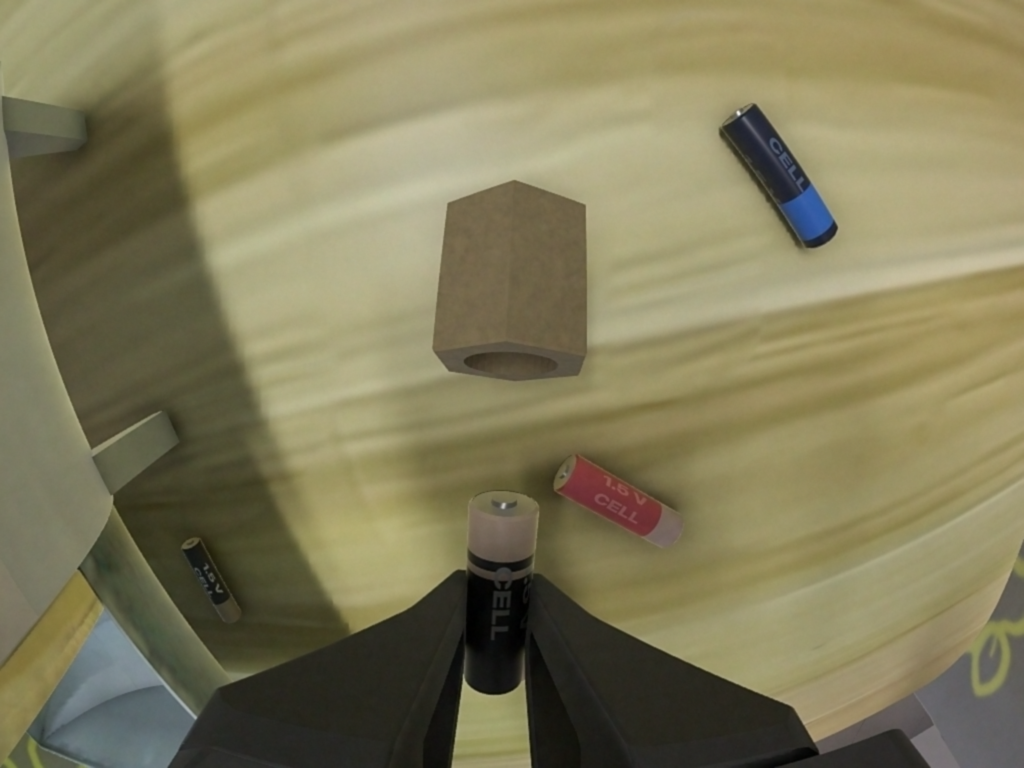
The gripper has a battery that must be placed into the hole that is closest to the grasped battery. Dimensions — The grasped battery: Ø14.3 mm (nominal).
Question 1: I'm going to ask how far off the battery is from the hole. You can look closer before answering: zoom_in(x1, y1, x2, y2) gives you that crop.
zoom_in(340, 218, 890, 768)
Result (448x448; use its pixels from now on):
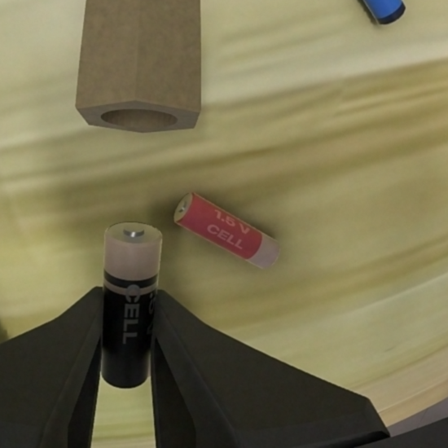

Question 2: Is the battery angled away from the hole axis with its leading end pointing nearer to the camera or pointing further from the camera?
Nearer

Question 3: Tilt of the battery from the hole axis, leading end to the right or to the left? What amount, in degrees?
Right, 1.0°

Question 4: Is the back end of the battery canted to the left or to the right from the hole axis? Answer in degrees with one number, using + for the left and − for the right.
+1.0
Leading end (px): [133, 228]
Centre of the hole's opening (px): [139, 119]
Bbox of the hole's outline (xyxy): [100, 108, 178, 127]
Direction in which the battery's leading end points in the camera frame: [0.06, -0.98, -0.19]
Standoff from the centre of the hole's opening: 27.6 mm
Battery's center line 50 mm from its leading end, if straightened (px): [125, 411]
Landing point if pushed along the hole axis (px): [139, 119]
